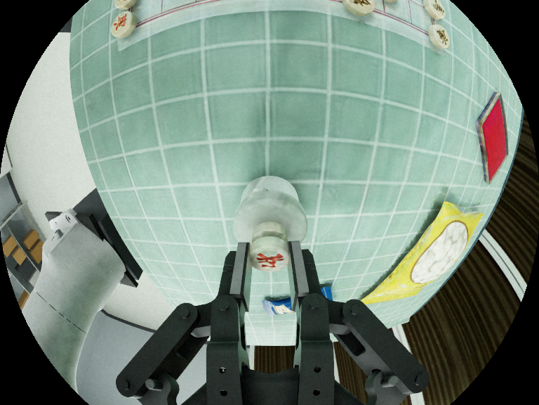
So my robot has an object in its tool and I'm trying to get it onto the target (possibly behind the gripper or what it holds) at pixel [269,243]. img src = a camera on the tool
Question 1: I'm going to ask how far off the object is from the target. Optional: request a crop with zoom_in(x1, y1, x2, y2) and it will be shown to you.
zoom_in(230, 200, 330, 300)
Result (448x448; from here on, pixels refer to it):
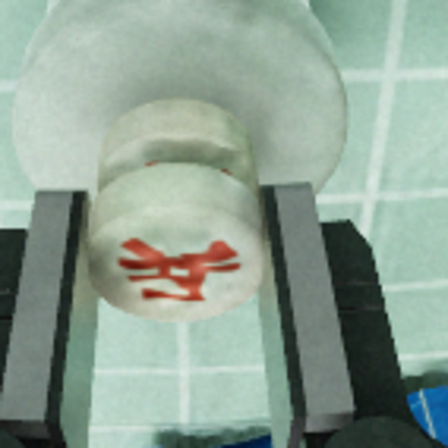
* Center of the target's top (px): (177, 196)
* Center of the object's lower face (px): (175, 220)
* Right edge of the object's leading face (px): (263, 218)
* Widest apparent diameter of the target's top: 160 px
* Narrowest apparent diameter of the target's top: 111 px
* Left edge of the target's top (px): (96, 197)
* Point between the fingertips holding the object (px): (175, 266)
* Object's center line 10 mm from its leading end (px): (176, 274)
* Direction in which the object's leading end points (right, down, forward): [-0.01, -0.56, 0.83]
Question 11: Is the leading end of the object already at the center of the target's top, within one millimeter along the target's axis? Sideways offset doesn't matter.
No
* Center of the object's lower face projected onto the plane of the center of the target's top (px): (174, 176)
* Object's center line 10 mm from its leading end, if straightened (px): (176, 273)
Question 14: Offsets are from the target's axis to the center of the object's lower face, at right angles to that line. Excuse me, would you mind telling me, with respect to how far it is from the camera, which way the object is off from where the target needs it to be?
Too near the camera
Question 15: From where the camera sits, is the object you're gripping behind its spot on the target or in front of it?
In front
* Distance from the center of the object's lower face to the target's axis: 4.5 mm
